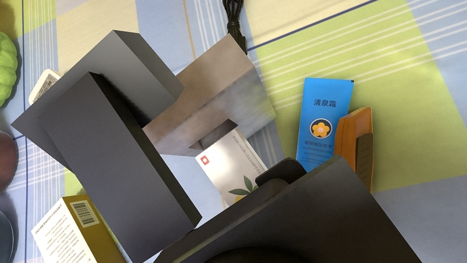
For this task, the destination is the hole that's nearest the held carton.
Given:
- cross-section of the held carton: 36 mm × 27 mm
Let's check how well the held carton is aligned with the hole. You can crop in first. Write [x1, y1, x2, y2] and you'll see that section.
[150, 90, 280, 220]
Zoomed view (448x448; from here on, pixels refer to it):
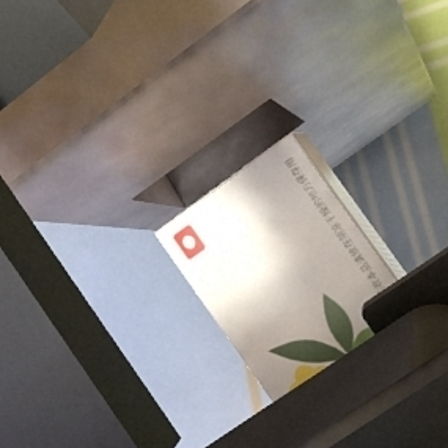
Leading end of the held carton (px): [233, 178]
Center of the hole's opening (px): [223, 158]
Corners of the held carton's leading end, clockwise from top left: [152, 233], [291, 131], [304, 131], [185, 218]
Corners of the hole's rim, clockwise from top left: [130, 199], [270, 98], [305, 121], [184, 208]
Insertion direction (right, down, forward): [-0.52, -0.81, 0.28]
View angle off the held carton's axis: 87°
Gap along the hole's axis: 5.4 mm
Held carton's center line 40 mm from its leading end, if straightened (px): [330, 335]
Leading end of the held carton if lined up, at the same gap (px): [235, 177]
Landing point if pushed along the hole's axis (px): [221, 159]
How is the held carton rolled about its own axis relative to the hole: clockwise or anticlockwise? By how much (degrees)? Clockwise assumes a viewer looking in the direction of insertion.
Clockwise, 3°
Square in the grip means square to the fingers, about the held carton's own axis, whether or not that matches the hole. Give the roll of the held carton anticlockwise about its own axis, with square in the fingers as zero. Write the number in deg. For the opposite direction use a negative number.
-3
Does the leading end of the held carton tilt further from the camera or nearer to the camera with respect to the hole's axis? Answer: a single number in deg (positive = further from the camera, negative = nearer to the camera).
-13
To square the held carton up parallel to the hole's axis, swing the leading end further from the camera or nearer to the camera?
Further
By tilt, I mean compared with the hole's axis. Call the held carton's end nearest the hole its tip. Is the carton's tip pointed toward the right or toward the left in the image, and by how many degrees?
Toward the left, 4°
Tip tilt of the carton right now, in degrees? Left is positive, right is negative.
+4°
